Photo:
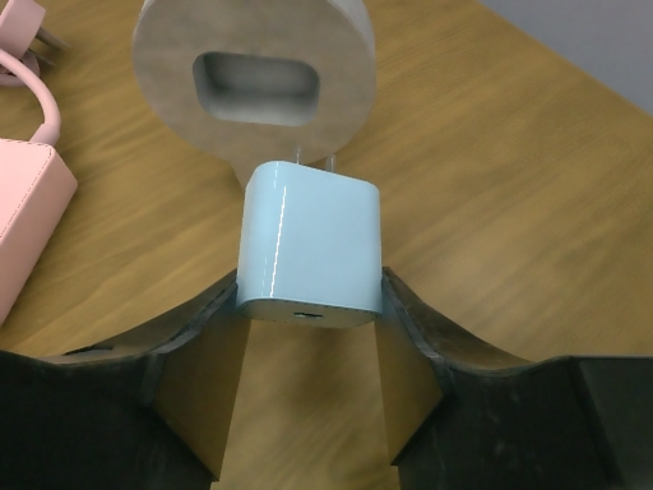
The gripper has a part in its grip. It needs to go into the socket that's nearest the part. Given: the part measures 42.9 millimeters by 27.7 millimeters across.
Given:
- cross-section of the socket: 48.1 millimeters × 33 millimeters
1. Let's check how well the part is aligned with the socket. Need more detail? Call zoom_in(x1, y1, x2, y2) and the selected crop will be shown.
zoom_in(100, 0, 480, 380)
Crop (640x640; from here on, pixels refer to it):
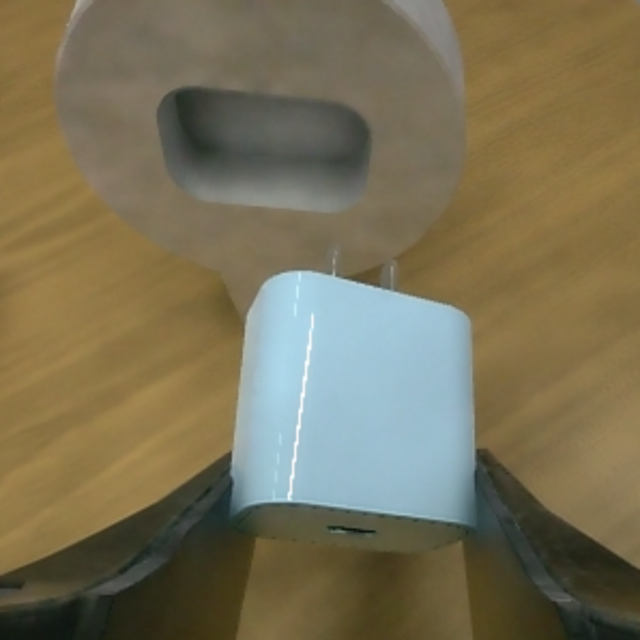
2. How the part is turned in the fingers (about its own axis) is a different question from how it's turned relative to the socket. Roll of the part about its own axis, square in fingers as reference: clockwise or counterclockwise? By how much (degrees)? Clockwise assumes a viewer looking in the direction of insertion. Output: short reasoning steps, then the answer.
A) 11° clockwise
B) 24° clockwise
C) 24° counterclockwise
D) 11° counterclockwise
Across its leading end, its midline runs from [329, 247] to [392, 264]
Square in the fingers, that would run from [327, 255] to [395, 256]
So it's rolled about 24° clockwise
Answer: B
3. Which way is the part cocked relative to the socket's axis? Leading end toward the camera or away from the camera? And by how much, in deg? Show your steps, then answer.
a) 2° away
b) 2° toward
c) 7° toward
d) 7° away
Leading end at [361, 255]
50 mm back along its center line: [353, 485]
If it were straight, that would be at [351, 473]
The difference has a component of 14.4 px away from the camera
At about 2.37 px/mm, that's 14.4 / 2.37 = 6.1 mm
Its tail end leans asin(6.1 / 50) = 7° that way, so its leading end points toward the camera
Answer: c
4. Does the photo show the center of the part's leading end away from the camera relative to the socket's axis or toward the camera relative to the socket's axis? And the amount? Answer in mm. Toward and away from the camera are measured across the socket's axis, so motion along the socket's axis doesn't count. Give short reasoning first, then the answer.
Leading end at [361, 255], socket at [266, 155]
Gap along the axis ≈ 31.6 mm
Pushed straight in, it lands at [366, 151]
Its miss has a component of 17.6 px toward the camera
Scale that way ≈ 3.44 px/mm
Offset = 17.6 / 3.44 = 5.1 mm
Answer: toward, 5.1 mm
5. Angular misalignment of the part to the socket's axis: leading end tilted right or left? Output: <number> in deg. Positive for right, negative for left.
-1
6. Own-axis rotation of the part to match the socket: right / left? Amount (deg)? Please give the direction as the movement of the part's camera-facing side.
left, 18°
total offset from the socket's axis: 23.4 mm
